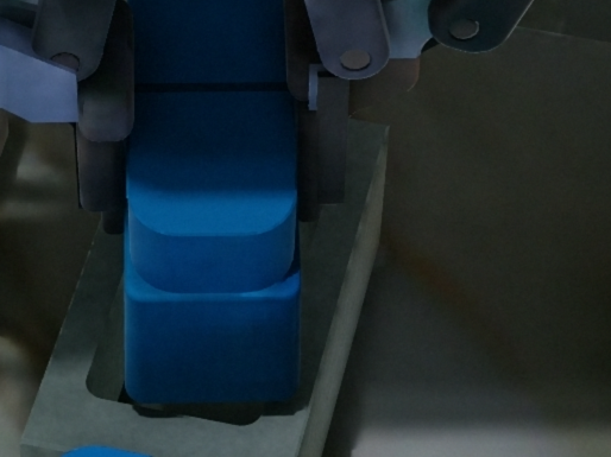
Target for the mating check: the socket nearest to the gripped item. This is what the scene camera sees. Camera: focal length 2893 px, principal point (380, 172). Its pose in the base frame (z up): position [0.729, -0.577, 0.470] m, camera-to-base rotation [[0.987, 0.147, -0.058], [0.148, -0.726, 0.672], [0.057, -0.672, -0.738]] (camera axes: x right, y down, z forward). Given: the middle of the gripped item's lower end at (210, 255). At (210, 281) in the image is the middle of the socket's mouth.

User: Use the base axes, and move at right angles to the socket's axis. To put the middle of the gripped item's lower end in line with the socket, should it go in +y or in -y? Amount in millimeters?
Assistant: 2.6 mm +y

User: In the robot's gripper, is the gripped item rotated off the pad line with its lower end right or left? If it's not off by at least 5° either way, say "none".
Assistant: none

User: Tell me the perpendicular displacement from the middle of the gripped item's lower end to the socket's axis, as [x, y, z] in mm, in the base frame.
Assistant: [-0.3, 2.6, 0.0]

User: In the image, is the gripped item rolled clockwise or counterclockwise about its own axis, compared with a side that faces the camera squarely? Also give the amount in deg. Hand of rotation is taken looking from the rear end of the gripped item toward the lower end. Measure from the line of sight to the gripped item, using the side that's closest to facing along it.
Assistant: 1° counterclockwise

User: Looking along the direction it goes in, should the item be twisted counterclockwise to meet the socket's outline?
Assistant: No.

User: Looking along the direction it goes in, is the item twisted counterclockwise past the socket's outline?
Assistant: Yes.

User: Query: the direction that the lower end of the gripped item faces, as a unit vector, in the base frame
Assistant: [-0.02, 0.16, -0.99]

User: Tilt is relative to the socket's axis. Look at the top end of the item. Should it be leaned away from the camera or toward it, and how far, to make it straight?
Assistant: Away from the camera, 9 degrees

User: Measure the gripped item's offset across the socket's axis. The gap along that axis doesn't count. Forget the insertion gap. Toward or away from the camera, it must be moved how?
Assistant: Away from the camera

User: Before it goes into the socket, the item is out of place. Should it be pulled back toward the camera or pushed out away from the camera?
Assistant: Pushed out

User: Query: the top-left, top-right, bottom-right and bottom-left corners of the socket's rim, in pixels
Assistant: (167, 145), (331, 176), (257, 429), (80, 394)

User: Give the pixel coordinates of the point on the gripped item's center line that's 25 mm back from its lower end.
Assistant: (210, 184)

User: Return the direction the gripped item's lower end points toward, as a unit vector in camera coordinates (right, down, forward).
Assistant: [-0.05, 0.55, 0.84]

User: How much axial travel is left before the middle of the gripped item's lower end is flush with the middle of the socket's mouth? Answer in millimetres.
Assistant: 10.9 mm

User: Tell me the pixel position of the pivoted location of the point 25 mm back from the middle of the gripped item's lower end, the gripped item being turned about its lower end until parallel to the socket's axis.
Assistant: (212, 167)

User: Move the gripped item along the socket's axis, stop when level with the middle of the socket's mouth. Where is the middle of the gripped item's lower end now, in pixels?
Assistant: (209, 291)
